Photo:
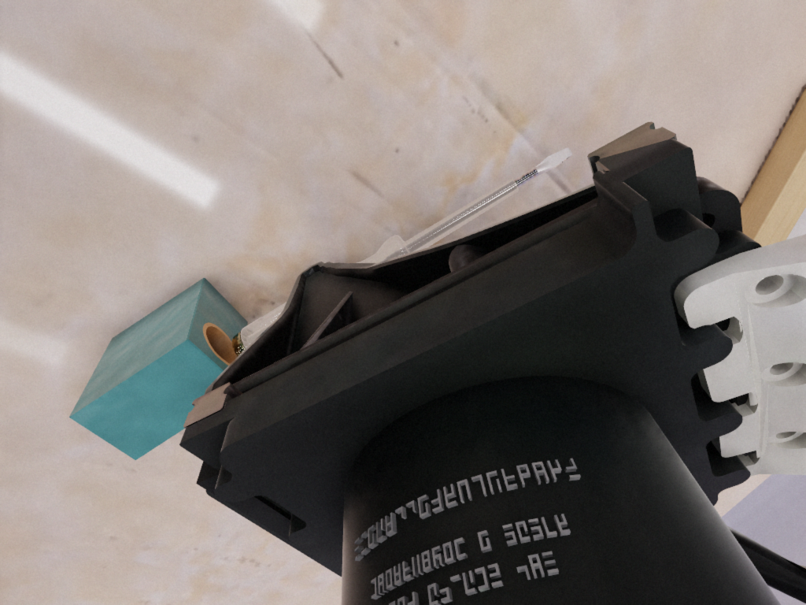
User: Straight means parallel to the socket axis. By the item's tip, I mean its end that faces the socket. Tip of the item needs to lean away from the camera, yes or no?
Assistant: No
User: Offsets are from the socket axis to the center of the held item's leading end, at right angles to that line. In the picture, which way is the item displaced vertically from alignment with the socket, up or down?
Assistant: Down
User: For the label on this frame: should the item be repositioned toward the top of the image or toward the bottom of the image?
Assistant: Top
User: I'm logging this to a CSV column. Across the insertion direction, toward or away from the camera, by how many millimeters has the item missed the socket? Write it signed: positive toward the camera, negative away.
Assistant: -5.0
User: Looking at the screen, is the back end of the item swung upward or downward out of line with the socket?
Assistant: downward
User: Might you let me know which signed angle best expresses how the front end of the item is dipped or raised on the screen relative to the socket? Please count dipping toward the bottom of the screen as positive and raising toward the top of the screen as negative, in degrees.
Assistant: -1.6°
